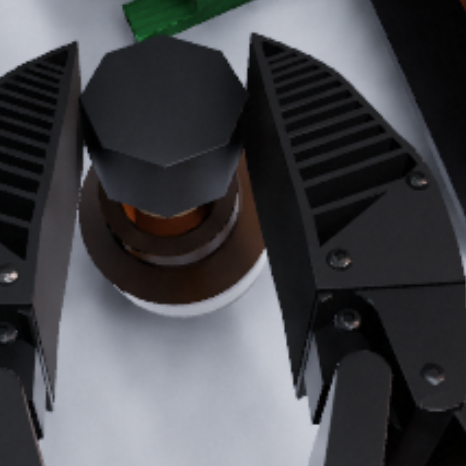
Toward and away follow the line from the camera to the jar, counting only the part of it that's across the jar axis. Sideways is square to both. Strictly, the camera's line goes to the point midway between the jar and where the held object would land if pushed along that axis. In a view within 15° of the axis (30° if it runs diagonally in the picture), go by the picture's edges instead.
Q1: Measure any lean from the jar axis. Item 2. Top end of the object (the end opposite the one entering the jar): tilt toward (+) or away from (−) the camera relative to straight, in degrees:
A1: -14°
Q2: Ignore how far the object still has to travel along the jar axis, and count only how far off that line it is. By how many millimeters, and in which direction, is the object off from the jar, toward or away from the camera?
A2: 4.3 mm toward the camera
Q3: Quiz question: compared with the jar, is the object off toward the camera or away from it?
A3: Toward it
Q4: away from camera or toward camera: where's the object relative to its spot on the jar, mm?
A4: toward camera, 4.3 mm
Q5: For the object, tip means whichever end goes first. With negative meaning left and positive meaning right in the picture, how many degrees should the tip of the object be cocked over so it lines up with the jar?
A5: 10°
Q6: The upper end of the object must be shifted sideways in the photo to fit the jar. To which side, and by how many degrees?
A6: Left, 10°
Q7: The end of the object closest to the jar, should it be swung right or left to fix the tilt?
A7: It should be swung right.
